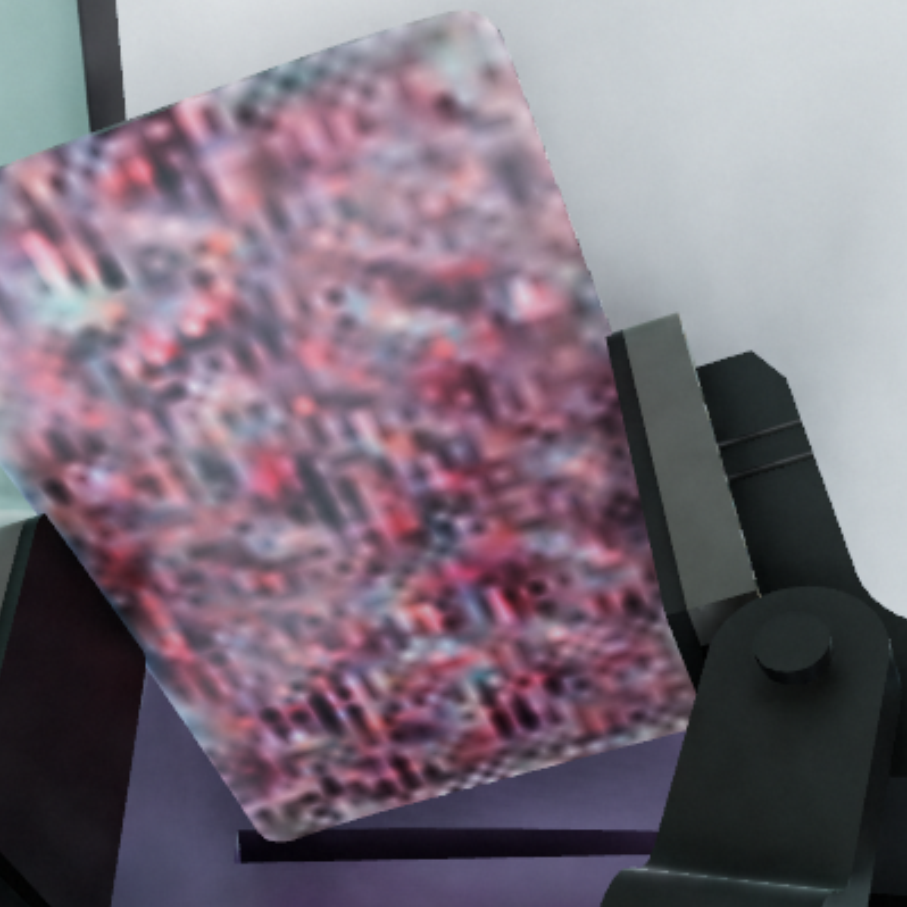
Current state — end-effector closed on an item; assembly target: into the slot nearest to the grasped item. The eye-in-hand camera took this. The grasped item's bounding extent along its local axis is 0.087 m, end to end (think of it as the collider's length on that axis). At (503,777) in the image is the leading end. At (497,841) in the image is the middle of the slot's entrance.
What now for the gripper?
Tilt the item's tail end 20° to the right and 10° away from the viewer, pivoting on its leading end. Move the item 1.6 mm away from the viewer. Then slide it straight in.

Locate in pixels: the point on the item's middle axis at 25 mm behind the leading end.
(424,630)

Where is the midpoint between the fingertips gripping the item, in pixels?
(359,512)

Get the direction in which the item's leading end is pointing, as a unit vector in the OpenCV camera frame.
[0.34, 0.74, 0.58]

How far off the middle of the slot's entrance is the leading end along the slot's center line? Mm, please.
11.3 mm

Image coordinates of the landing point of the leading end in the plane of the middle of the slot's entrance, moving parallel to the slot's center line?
(502,852)
